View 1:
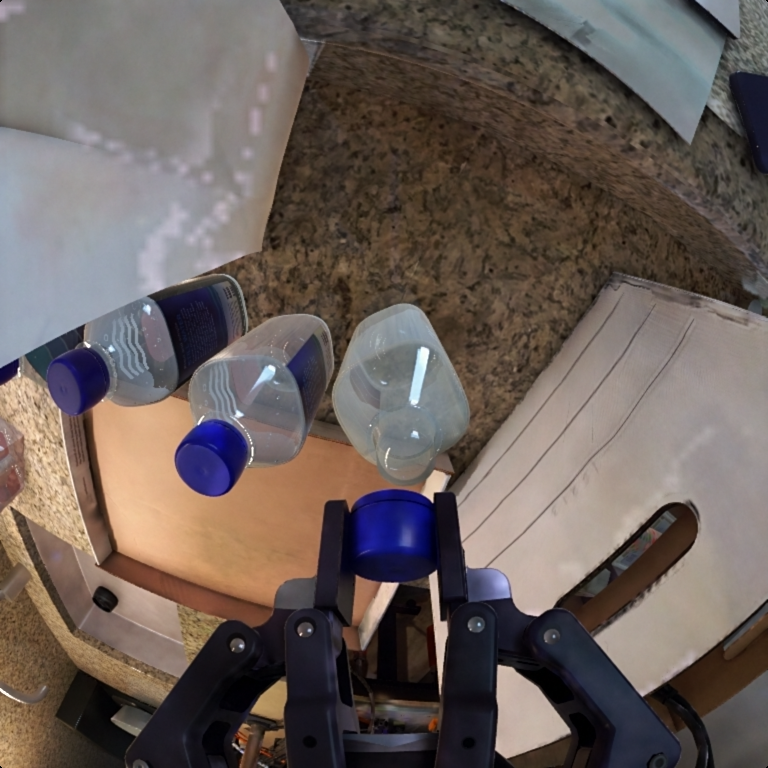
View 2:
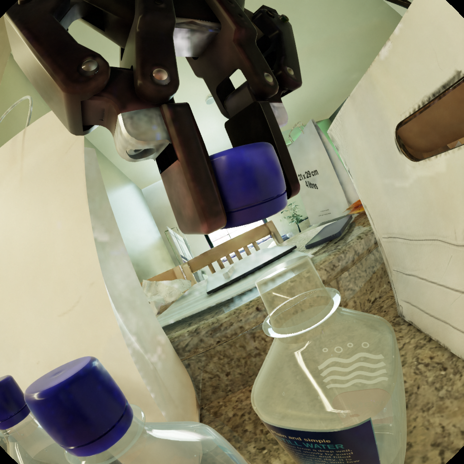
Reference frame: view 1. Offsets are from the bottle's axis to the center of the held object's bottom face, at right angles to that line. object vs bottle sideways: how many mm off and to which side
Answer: 5.4 mm, left
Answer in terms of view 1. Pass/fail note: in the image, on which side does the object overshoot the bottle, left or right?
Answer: Left
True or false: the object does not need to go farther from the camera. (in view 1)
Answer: True
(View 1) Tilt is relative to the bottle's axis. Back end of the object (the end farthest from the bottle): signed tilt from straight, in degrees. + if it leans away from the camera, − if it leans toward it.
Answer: 19.2°
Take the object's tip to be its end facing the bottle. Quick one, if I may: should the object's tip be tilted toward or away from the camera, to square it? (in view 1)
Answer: Away
